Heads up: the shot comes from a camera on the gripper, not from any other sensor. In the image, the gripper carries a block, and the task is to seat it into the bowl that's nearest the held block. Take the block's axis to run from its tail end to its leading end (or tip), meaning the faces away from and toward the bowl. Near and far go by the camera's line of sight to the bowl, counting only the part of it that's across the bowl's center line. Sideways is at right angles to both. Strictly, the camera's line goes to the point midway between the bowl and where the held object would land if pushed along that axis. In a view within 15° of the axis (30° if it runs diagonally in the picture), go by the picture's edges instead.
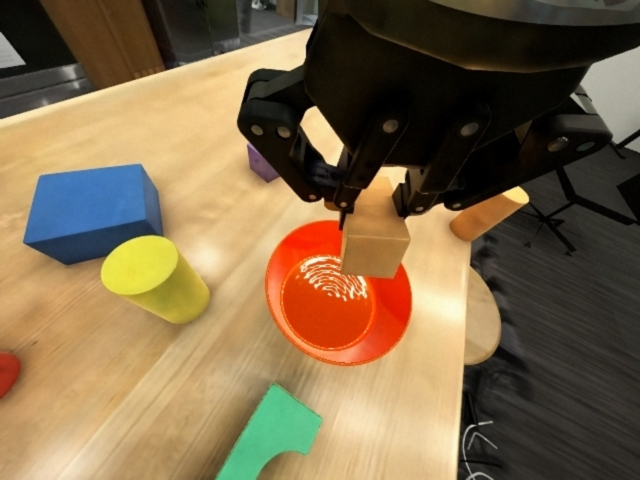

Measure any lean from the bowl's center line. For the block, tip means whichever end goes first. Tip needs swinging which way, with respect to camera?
Away from the camera.

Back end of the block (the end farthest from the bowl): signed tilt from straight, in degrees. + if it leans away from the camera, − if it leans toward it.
6°

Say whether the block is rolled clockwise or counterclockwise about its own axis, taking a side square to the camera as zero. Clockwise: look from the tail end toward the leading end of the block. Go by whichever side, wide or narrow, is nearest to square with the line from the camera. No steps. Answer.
Counterclockwise

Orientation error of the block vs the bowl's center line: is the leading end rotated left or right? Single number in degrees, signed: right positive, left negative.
14

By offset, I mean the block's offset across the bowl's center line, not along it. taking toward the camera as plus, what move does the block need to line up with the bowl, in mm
+34.0 mm

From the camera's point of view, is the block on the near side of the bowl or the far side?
The far side.

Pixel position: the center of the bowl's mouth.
(342, 279)

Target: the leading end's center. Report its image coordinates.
(362, 240)

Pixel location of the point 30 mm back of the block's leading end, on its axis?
(369, 211)

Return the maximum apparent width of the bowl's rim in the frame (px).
149 px

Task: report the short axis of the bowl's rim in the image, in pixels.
132 px

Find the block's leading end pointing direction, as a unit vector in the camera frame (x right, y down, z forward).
[-0.03, 0.71, 0.70]

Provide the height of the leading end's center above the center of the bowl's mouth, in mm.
13.5 mm

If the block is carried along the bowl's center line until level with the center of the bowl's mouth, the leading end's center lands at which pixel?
(357, 248)
